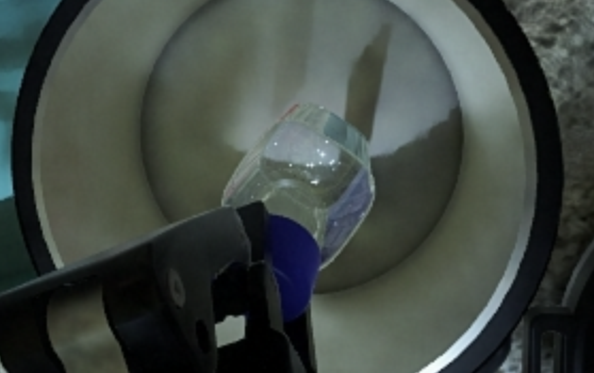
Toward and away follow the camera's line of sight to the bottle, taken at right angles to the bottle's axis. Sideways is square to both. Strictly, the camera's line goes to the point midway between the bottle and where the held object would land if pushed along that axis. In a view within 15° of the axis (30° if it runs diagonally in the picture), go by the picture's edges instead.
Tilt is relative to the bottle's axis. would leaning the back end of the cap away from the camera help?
no

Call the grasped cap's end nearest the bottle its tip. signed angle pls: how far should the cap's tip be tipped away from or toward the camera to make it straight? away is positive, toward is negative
+22°

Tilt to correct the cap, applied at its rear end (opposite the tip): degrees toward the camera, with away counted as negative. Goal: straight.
22°
